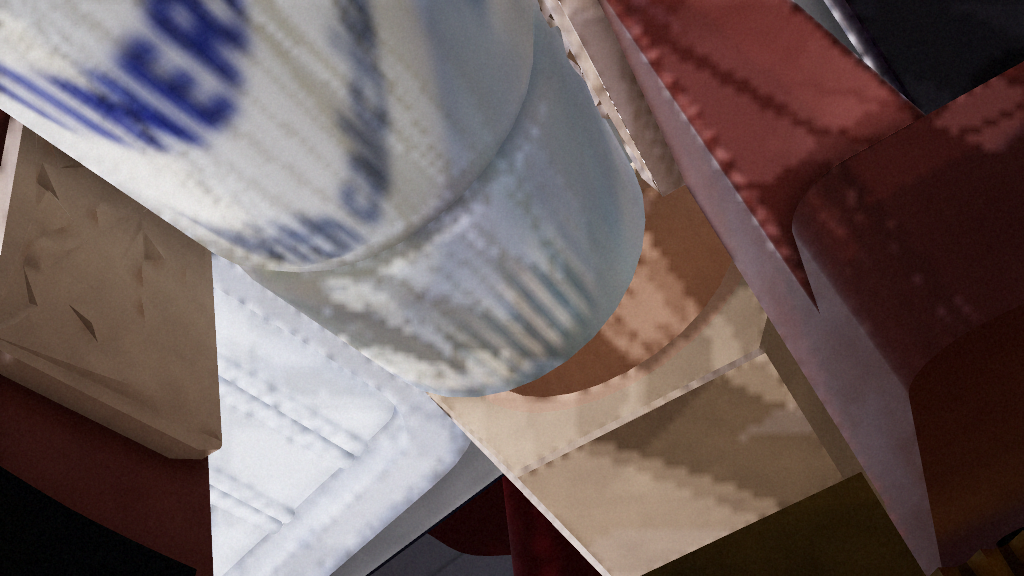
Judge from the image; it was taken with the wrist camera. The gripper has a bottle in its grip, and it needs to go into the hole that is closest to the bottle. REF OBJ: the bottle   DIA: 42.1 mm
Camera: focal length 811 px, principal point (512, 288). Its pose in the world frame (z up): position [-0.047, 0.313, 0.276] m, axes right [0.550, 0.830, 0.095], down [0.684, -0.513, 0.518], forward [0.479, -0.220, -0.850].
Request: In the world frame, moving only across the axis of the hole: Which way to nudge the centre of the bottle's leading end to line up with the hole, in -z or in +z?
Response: -z

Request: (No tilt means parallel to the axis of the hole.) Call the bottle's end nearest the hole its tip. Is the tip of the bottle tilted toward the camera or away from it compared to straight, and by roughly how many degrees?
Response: Away from the camera, 23°

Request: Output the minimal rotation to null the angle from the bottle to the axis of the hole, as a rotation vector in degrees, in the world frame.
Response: [0, -23, 3]

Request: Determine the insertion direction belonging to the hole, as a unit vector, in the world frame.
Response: [1.00, 0.00, 0.00]

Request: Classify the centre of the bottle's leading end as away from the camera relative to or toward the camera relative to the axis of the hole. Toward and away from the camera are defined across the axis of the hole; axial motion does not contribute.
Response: toward

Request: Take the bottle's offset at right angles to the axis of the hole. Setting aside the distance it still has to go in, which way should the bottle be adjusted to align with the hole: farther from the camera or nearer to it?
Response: Farther

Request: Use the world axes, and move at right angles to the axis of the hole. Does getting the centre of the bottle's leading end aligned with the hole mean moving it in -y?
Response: no

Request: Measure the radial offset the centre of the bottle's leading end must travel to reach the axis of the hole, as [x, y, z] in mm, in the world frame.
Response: [0.0, 7.2, -11.1]

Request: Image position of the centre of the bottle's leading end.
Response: (498, 254)

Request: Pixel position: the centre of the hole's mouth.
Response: (599, 282)

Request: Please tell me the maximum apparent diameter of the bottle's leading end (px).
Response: 308 px

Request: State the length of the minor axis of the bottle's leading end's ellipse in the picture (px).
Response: 233 px

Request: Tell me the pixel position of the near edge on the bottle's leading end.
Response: (576, 361)

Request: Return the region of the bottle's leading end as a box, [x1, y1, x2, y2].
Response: [370, 129, 645, 399]

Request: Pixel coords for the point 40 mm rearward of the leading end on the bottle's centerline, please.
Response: (315, 55)

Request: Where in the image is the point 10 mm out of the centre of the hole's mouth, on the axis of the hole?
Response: (566, 236)

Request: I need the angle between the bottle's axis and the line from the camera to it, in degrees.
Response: 41°

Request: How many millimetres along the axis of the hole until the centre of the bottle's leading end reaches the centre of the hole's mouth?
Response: 19.2 mm

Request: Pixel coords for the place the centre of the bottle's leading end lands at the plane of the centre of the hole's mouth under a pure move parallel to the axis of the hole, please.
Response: (571, 346)

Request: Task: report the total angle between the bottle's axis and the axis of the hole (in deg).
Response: 23°
